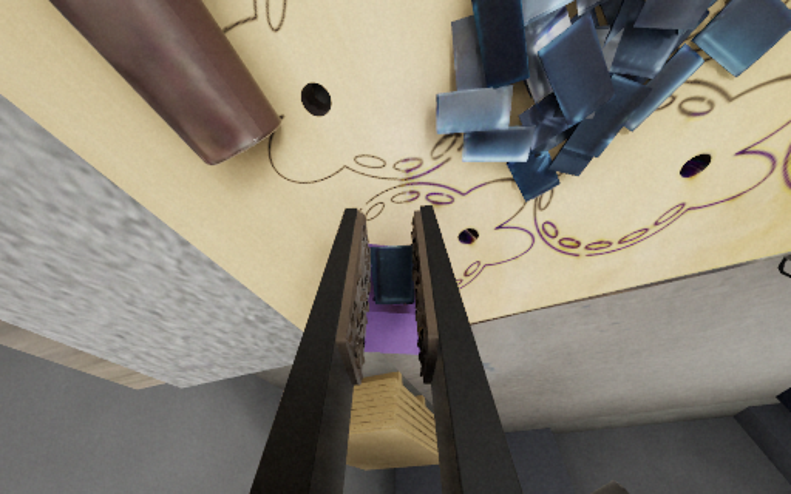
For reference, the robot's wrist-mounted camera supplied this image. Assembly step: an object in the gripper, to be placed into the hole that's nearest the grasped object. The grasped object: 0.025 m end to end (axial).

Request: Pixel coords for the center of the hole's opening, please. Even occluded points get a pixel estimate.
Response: (393, 301)

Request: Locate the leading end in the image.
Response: (394, 303)

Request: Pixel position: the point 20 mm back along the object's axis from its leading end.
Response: (391, 257)

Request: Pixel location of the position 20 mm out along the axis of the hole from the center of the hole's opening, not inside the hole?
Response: (400, 269)

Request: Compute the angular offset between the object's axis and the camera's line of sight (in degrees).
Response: 55.6°

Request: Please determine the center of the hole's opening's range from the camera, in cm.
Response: 11.2 cm

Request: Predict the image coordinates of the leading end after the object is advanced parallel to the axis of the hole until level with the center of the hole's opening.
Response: (393, 310)

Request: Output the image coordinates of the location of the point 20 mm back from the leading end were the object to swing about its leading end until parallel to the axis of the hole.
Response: (402, 269)

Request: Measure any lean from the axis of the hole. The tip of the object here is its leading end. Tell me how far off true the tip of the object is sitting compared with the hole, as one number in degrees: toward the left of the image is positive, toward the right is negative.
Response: -14.2°

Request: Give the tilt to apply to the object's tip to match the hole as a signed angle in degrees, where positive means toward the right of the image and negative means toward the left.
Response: -14.2°

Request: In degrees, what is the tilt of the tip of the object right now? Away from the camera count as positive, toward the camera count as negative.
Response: -17.9°

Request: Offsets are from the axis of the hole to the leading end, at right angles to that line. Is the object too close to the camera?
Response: Yes.

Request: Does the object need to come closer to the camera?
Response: No.
